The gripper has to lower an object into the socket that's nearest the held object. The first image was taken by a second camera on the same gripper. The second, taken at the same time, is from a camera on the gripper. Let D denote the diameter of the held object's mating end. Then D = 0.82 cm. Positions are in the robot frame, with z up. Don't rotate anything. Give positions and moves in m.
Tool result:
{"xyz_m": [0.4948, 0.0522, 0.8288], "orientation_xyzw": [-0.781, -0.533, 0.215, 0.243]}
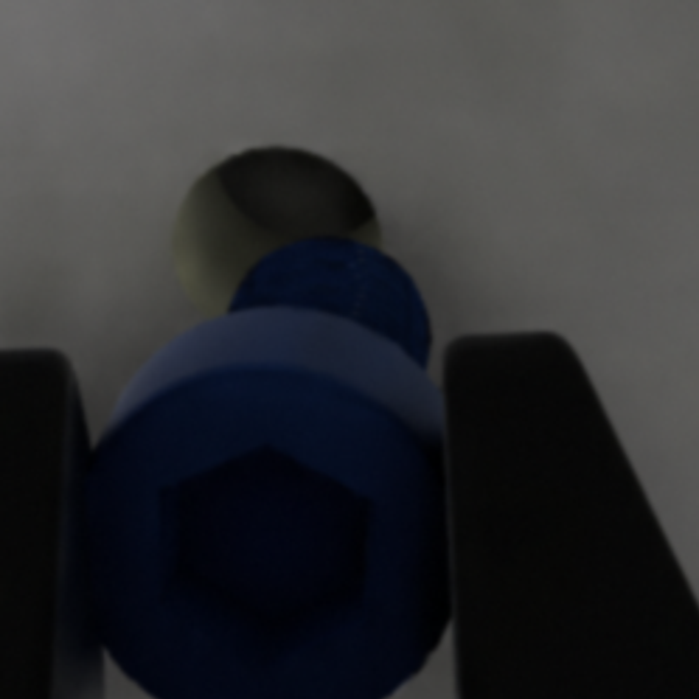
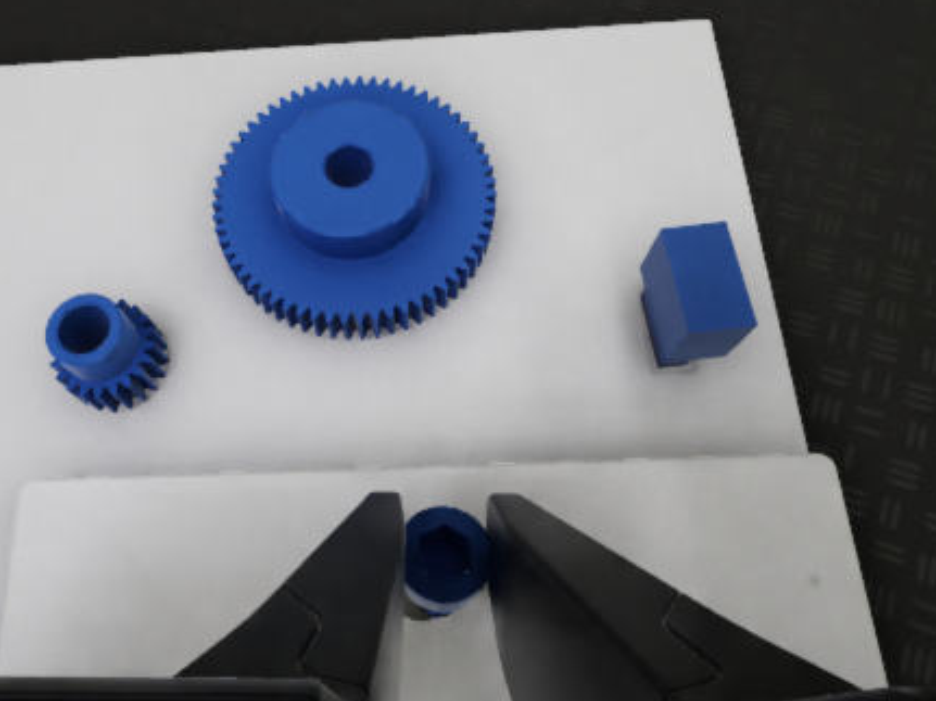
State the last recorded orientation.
[-0.781, -0.533, 0.215, 0.243]

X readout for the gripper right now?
0.4948 m

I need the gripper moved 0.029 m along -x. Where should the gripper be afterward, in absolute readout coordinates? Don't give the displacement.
[0.4658, 0.0522, 0.8288]
